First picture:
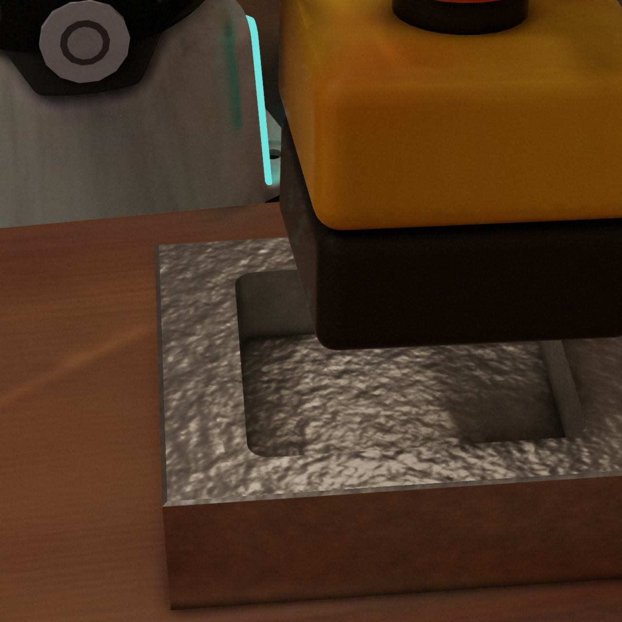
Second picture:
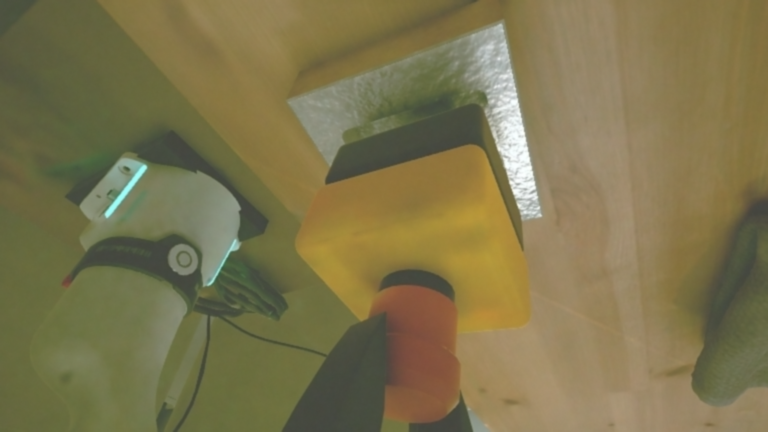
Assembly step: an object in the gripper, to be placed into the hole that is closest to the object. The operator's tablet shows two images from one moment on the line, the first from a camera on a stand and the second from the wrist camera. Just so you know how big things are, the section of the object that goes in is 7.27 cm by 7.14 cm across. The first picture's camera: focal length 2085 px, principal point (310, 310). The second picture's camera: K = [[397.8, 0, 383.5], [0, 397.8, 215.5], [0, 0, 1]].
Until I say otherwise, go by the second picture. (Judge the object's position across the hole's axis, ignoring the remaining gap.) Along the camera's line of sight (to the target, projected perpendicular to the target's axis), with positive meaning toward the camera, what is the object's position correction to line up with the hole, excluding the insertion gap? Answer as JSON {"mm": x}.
{"mm": -11.3}

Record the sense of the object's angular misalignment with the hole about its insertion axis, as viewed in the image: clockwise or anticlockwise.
anticlockwise

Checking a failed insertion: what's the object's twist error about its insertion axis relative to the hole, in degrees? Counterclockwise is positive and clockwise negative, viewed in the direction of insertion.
4°

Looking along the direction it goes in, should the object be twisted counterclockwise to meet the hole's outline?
No.

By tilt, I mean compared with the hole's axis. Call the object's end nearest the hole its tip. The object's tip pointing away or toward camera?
away

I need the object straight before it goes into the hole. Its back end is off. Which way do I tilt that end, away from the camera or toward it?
Away from the camera.

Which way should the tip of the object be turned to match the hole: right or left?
Left

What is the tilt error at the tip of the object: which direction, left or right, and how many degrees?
Right, 6°

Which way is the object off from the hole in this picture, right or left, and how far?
Right, 0.8 mm

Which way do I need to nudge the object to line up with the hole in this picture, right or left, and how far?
Left, 0.8 mm

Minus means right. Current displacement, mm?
-0.8 mm
